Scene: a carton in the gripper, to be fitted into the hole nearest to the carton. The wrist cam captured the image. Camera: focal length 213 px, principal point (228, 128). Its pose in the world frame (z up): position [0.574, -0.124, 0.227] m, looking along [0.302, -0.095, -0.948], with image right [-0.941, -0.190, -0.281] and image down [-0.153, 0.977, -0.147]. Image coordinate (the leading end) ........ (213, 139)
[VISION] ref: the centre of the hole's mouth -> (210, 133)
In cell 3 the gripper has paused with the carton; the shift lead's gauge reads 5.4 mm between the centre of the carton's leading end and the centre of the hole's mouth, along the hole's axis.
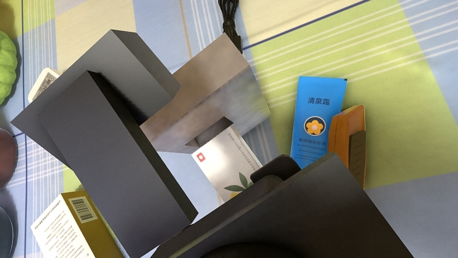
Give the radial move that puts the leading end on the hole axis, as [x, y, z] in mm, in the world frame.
[-0.3, -0.3, -0.2]
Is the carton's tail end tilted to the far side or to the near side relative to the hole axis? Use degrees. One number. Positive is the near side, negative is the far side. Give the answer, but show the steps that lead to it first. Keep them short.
If it were straight, the carton would be seen about 74° from end-on
It's seen about 87° from end-on
Its tail end leans 87 - 74 = 13° to the far side, so its leading end points to the near side
Answer: -13
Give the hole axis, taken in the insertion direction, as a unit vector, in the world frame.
[0.70, -0.71, 0.00]
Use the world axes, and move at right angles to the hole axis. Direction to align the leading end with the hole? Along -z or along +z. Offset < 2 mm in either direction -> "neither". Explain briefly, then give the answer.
Move right ≈ 0.4 mm, along [-0.69, -0.68, -0.24]
Move to the far side ≈ 0.1 mm, along [0.17, 0.17, -0.97]
z: 0.4 × -0.24 + 0.1 × -0.97 = -0.2 mm
Answer: neither
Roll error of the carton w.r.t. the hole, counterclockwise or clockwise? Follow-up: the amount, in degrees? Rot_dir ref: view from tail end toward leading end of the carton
clockwise, 3°
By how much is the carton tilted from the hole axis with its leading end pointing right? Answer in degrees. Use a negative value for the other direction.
-4
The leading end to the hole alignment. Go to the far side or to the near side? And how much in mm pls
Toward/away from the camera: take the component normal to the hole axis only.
Unclear from this view: somewhere between 9.0 mm to the near side and 2.0 mm to the far side. A closer look or another angle would help.
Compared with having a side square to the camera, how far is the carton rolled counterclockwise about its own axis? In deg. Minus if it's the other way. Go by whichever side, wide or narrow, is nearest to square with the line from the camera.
11
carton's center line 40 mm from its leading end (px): (243, 181)
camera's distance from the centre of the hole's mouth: 17.0 cm
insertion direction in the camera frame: [-0.52, -0.81, 0.28]
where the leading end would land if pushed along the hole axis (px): (210, 133)
